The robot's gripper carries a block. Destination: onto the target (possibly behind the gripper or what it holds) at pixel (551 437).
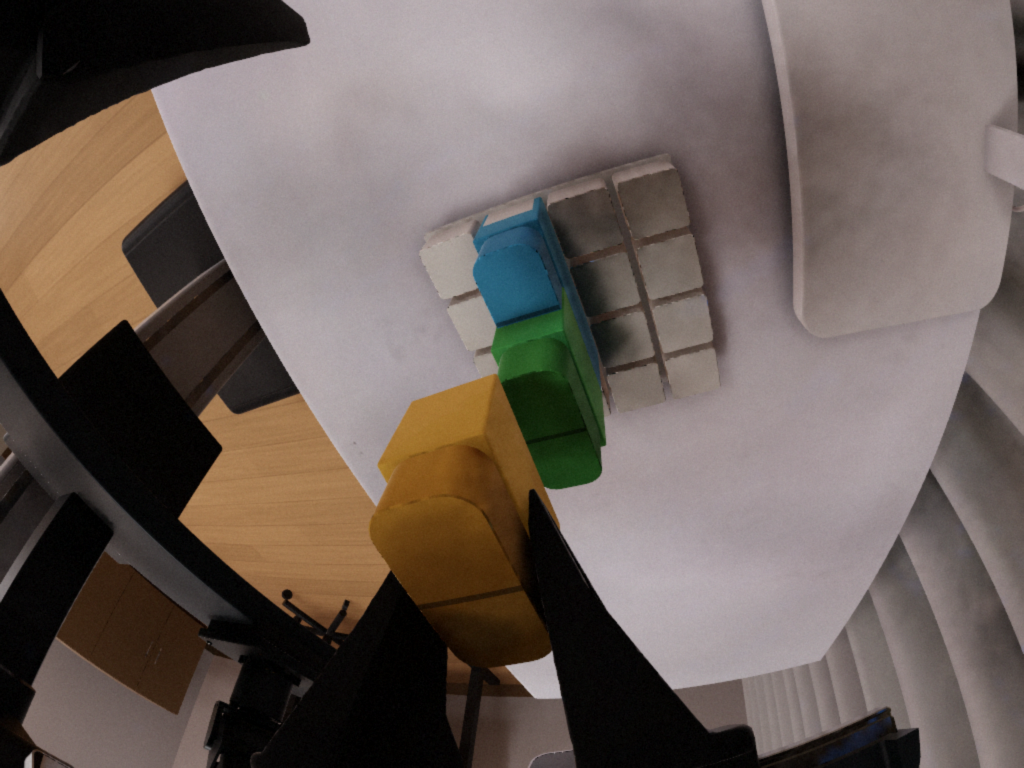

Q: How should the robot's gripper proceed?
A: Tilt the block's back end 14 deg away from the camera, pivoting on its leading end. Move the block 20.3 mm right and 4.1 mm away from the camera. Then push it straight on.

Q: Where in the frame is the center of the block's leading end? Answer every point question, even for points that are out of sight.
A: (489, 468)

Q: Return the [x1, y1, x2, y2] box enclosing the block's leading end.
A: [410, 372, 560, 544]

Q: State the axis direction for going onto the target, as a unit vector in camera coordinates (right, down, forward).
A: [0.09, -0.60, 0.80]

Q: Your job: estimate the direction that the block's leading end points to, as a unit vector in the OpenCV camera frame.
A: [0.05, -0.38, 0.92]

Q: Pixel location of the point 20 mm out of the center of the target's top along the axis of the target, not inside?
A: (549, 477)

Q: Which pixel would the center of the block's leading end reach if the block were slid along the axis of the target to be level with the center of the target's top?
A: (497, 423)
